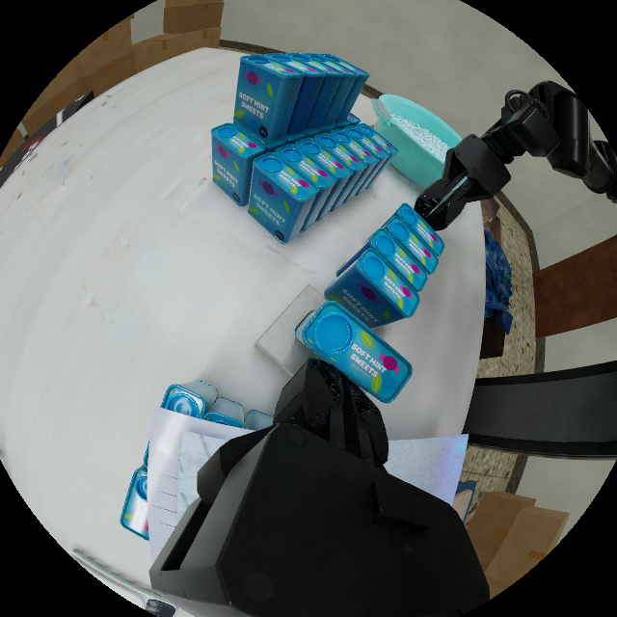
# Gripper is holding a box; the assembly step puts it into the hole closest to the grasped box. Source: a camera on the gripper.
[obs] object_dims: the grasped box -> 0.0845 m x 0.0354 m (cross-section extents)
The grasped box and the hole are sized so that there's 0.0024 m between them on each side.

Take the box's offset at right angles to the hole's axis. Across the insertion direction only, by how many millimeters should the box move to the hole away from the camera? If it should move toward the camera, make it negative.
+4.3 mm
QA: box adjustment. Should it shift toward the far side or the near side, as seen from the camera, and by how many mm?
Far side, 4.3 mm
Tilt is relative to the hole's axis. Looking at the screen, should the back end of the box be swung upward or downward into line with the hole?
upward
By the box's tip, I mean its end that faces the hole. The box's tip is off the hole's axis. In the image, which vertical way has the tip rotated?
Up
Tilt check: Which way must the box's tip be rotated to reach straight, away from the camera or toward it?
The tip must be rotated 12° toward the camera.
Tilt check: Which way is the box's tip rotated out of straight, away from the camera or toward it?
The tip is rotated 12° away from the camera.
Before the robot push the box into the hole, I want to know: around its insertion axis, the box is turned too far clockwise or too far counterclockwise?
Too far counterclockwise
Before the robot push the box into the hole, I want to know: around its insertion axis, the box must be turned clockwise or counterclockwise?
Clockwise
